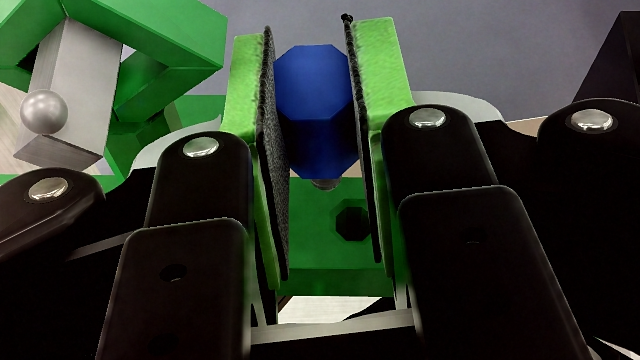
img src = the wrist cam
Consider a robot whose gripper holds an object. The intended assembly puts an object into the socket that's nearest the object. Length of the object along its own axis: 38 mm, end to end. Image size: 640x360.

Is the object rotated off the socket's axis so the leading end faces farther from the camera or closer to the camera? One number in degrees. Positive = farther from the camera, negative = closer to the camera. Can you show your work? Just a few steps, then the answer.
If it were straight, the object would be seen about 27° from end-on
It's seen about 28° from end-on
Its upper end leans 28 - 27 = 1° farther from the camera, so its leading end points closer to the camera
Final answer: -1
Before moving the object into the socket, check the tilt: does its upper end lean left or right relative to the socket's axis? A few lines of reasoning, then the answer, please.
Leading end at x=327, y=184
30 mm back along its center line: x=315, y=106
If it were straight, that would be at x=324, y=108
The difference has a component of 9.5 px left
At about 5.61 px/mm, that's 9.5 / 5.61 = 1.7 mm
Its upper end leans asin(1.7 / 30) = 3° that way, so its leading end points right
Final answer: Left
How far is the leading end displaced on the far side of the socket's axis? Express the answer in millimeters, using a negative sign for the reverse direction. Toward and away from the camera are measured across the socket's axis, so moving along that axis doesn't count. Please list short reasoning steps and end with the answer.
Leading end at x=327, y=184, socket at x=354, y=221
Gap along the axis ≈ 20.8 mm
Pushed straight in, it lands at x=328, y=223
Its miss has a component of 2.7 px closer to the camera
Scale that way ≈ 3.83 px/mm
Offset = 2.7 / 3.83 = 0.7 mm
Final answer: -0.7
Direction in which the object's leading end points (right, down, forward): [0.08, 0.47, 0.88]
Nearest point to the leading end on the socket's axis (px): x=356, y=181
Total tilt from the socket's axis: 3°
